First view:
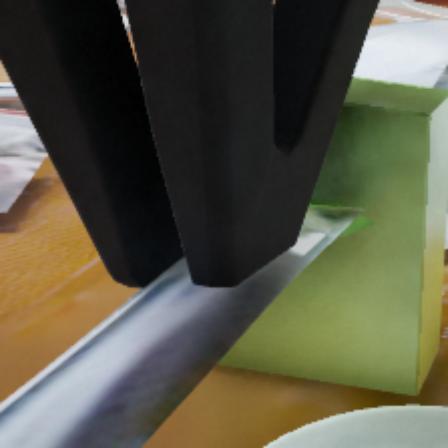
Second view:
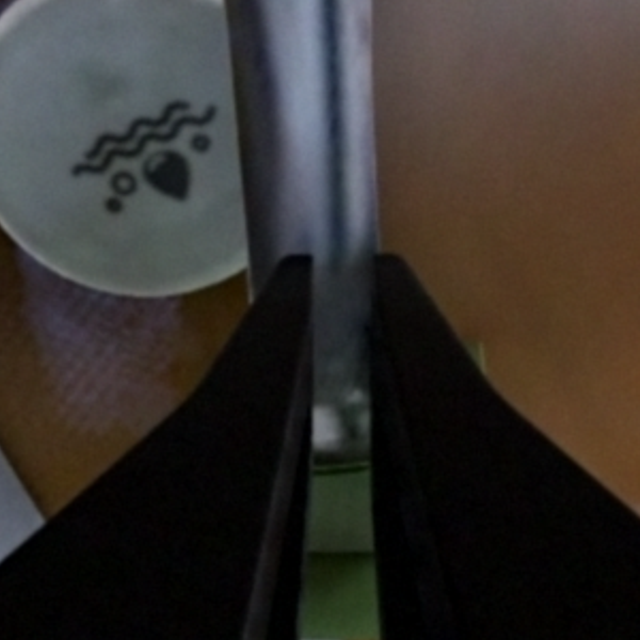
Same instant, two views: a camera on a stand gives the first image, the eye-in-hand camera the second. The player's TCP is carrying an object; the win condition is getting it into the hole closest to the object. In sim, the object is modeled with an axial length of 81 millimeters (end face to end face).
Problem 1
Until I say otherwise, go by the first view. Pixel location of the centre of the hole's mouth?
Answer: (308, 218)
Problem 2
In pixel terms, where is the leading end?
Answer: (303, 203)
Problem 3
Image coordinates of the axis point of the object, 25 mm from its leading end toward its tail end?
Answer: (217, 283)
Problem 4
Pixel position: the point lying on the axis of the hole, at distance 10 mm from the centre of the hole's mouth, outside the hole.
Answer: (279, 246)
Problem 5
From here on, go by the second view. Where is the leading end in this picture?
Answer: (329, 471)
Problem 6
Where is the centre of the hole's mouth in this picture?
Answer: (325, 461)
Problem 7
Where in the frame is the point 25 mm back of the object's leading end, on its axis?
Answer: (317, 287)
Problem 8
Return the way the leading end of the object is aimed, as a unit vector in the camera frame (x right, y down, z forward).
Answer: [0.05, 0.95, 0.30]
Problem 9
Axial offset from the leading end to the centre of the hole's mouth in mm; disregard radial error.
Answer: 0.2 mm
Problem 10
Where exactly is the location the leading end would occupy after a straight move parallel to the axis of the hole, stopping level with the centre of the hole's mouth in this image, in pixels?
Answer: (329, 472)
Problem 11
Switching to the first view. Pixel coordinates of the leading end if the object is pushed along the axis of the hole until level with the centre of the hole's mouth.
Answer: (304, 202)
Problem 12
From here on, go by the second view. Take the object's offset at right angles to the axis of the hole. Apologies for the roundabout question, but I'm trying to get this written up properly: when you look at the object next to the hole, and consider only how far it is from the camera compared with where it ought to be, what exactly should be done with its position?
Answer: Move it farther from the camera
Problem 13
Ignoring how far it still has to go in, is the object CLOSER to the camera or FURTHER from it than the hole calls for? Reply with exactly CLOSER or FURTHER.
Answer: CLOSER
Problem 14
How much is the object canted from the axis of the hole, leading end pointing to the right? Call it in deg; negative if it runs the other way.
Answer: 0
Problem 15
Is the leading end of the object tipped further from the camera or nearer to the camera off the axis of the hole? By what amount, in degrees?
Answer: 0°
